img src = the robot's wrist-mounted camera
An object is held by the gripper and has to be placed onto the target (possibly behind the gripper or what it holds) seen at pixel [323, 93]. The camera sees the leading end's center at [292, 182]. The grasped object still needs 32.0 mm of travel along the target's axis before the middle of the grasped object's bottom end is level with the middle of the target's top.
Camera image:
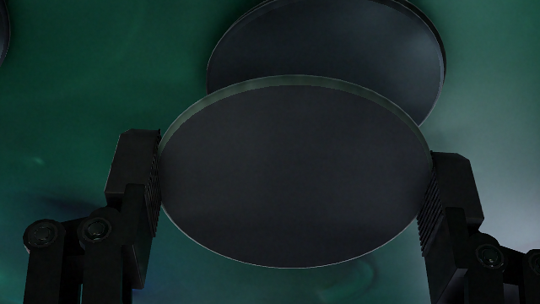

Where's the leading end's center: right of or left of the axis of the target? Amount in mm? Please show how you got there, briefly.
Leading end at [292, 182], target at [323, 93]
Gap along the axis ≈ 32.0 mm
Pushed straight on, it lands at [289, 85]
Its miss has a component of 34.3 px left
Scale that way ≈ 3.76 px/mm
Offset = 34.3 / 3.76 = 9.1 mm
So: 9.1 mm left

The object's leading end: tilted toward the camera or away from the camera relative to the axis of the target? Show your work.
Leading end at [292, 182]
10 mm back along its center line: [292, 216]
If it were straight, that would be at [293, 218]
The difference has a component of 2.4 px toward the camera
At about 2.54 px/mm, that's 2.4 / 2.54 = 0.9 mm
Its rear end leans asin(0.9 / 10) = 5° that way, so its leading end points away from the camera
So: Away

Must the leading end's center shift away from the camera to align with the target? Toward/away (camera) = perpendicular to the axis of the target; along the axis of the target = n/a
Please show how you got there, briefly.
Leading end at [292, 182], target at [323, 93]
Gap along the axis ≈ 32.0 mm
Pushed straight on, it lands at [289, 85]
Its miss has a component of 10.2 px toward the camera
Scale that way ≈ 2.69 px/mm
Offset = 10.2 / 2.69 = 3.8 mm
So: Yes
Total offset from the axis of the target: 9.9 mm
